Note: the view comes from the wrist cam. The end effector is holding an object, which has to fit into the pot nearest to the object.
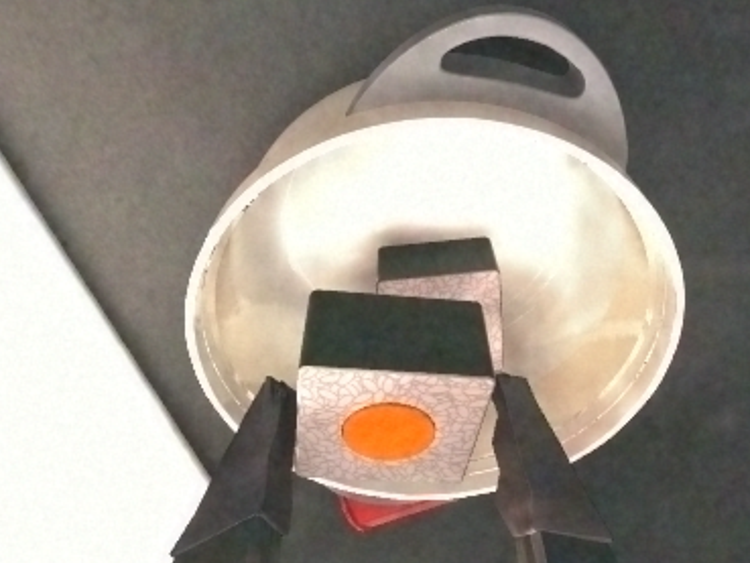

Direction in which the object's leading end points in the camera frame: [-0.03, -0.61, 0.79]
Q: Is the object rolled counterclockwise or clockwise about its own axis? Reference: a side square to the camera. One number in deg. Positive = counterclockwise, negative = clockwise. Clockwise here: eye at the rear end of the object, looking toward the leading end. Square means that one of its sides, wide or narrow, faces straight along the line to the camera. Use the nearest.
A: -6
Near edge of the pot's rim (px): x=430, y=128
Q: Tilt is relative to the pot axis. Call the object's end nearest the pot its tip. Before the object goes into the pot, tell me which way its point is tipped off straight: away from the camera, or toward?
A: Toward
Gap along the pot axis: 3 mm
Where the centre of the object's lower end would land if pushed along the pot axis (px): x=388, y=340
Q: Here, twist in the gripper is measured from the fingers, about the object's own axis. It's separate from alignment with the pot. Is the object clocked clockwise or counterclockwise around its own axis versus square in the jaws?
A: Clockwise
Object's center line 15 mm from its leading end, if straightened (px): x=388, y=400
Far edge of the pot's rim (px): x=440, y=495
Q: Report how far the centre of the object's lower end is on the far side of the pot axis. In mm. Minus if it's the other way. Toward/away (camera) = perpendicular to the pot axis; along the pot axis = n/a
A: -4
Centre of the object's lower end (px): x=388, y=350
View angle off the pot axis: 43°
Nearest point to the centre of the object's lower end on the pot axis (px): x=437, y=359
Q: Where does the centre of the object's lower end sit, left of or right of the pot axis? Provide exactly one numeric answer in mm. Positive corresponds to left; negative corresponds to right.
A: 11
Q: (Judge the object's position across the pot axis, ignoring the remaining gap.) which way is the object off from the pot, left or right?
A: left
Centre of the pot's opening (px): x=436, y=349
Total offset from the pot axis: 12 mm
